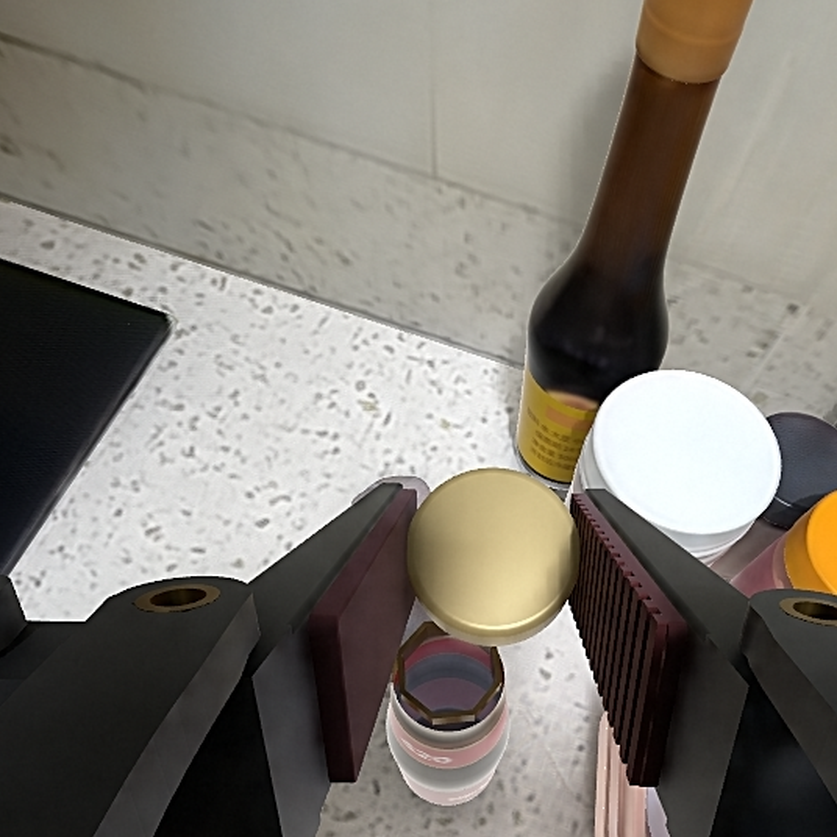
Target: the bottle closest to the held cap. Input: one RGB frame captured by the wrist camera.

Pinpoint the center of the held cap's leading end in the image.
(492, 567)
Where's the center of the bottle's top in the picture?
(449, 667)
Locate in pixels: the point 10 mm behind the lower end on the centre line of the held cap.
(493, 551)
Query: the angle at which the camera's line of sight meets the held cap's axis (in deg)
17.3°
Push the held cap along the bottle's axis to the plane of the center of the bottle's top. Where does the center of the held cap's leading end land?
(482, 625)
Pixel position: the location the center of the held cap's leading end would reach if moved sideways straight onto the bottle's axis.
(449, 618)
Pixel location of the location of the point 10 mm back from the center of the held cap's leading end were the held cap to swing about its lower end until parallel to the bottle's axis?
(496, 543)
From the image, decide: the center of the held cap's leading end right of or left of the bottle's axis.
Right
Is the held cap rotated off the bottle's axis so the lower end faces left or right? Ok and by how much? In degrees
Right, 2.7°
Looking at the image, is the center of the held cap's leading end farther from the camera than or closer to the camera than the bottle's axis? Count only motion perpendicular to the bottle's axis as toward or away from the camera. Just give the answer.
Farther
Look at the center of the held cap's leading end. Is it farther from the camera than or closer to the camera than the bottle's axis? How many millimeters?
Farther, 12 mm
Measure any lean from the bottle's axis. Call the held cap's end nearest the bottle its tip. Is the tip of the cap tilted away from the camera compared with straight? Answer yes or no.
yes
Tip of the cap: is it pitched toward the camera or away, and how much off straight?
Away, 9.3°
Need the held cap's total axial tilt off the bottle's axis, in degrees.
9.7°
